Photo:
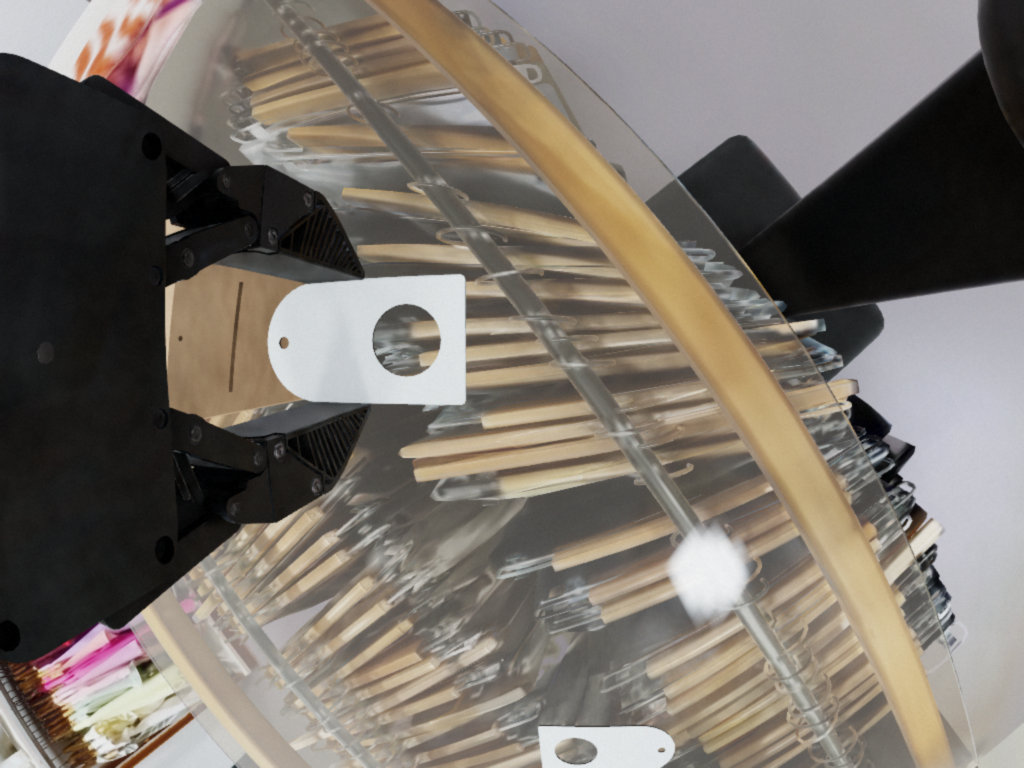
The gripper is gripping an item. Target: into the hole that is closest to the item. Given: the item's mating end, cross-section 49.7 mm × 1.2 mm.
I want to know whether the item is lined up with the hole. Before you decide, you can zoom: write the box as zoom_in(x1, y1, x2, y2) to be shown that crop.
zoom_in(140, 150, 490, 500)
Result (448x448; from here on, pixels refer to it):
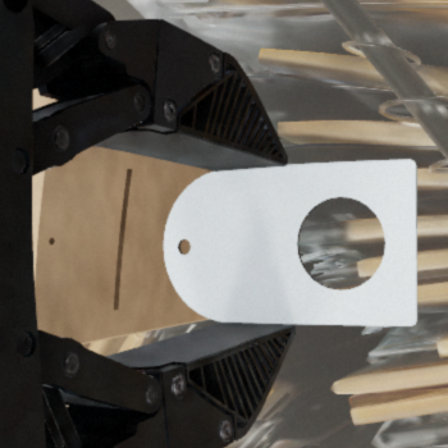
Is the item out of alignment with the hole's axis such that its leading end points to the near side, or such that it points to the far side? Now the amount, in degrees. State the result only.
Near side, 5 degrees
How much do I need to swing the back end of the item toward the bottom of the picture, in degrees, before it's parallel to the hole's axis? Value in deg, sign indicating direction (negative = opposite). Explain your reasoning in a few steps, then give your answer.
Leading end at [164, 247]
50 mm back along its center line: [296, 244]
If it were straight, that would be at [287, 270]
The difference has a component of 28.0 px toward the top of the picture
At about 3.25 px/mm, that's 28.0 / 3.25 = 8.6 mm
Its back end leans asin(8.6 / 50) = 10° that way, so its leading end points toward the bottom of the picture
So: 10
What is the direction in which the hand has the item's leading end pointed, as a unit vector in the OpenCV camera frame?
[-0.99, -0.01, 0.10]
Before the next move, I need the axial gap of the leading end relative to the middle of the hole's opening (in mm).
21.7 mm
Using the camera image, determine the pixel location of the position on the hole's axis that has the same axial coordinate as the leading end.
[164, 248]
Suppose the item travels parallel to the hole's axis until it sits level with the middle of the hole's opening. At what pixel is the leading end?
[120, 239]
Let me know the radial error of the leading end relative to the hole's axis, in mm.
0.4 mm
